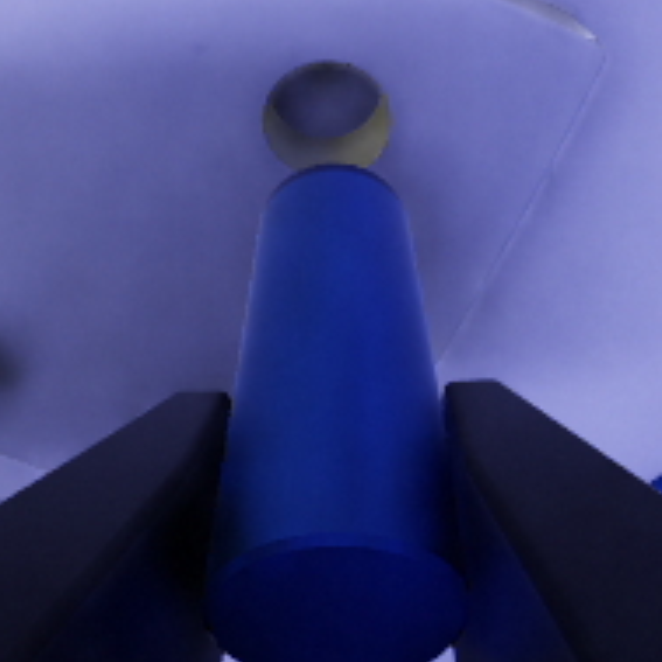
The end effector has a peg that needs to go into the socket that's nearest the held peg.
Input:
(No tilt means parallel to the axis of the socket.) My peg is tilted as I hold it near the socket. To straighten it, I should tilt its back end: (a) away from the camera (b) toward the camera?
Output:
a
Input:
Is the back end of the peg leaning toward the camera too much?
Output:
Yes
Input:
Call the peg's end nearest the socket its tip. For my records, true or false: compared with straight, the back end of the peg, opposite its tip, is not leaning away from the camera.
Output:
True
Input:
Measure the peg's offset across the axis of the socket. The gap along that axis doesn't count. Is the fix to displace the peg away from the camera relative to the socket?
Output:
No
